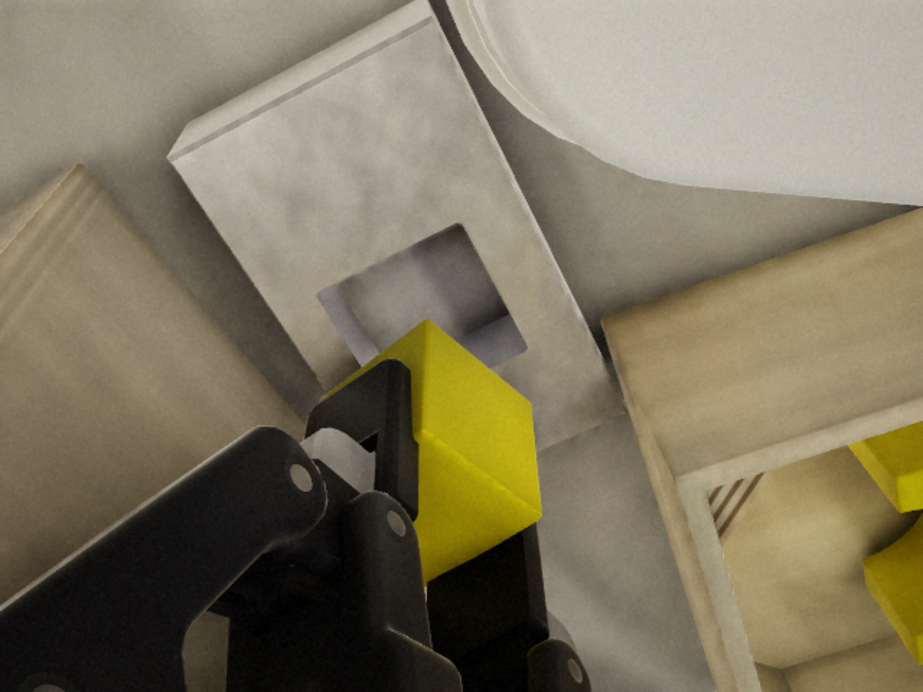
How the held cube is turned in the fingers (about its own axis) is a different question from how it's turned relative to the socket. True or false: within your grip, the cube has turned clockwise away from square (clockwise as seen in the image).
False

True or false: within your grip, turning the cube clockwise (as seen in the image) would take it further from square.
False

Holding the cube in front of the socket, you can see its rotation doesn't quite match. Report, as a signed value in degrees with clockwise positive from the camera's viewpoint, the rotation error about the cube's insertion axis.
-17 degrees

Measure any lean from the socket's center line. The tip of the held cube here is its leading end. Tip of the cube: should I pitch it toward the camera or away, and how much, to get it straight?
Away, 11°

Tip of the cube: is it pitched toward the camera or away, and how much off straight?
Toward, 11°

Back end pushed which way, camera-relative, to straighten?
Toward the camera.

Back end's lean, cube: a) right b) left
b

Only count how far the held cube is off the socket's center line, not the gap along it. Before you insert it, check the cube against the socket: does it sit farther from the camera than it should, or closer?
Farther

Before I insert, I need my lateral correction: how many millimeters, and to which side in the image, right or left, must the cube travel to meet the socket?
1.3 mm, right

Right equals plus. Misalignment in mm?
-1.3 mm
